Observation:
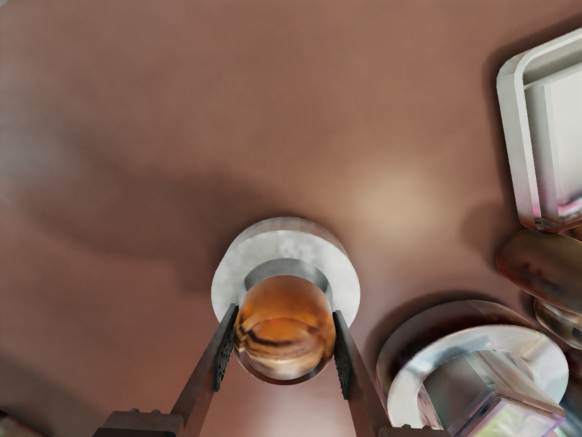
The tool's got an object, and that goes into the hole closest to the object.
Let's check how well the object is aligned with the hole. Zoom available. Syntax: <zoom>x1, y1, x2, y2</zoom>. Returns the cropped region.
<zoom>200, 230, 380, 410</zoom>
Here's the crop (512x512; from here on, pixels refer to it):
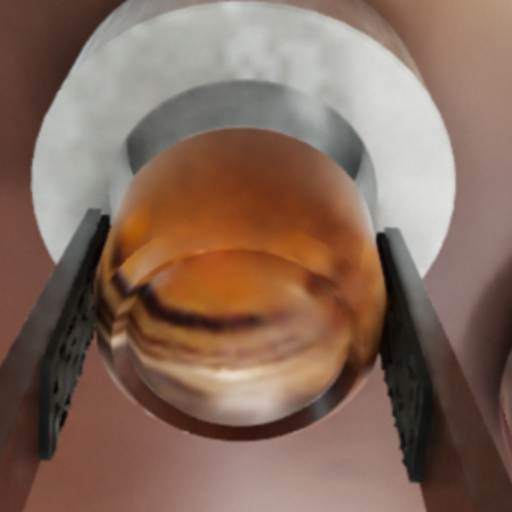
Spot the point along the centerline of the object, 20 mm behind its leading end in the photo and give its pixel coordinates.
[240, 283]
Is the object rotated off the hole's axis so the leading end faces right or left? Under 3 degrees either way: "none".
none
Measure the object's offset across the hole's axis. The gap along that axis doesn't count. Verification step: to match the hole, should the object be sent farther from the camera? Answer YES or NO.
NO
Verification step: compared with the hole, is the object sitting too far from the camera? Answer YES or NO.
YES
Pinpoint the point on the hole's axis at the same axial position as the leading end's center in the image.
[243, 208]
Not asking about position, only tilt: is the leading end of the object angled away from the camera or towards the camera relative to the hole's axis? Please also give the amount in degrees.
0.6 degrees towards
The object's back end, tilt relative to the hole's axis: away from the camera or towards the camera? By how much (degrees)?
0.6 degrees away
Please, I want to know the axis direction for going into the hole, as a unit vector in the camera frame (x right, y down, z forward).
[0.00, -0.31, 0.95]
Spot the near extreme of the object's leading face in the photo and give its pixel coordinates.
[246, 123]
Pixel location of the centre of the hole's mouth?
[243, 199]
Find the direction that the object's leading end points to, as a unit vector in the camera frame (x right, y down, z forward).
[0.01, -0.32, 0.95]
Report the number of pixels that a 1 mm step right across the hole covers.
3.7
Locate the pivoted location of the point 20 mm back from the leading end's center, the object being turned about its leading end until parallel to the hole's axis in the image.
[242, 283]
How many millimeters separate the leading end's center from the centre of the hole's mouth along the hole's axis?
3.4 mm
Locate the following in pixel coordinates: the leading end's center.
[243, 227]
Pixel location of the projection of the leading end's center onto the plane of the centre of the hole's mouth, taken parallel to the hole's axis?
[243, 219]
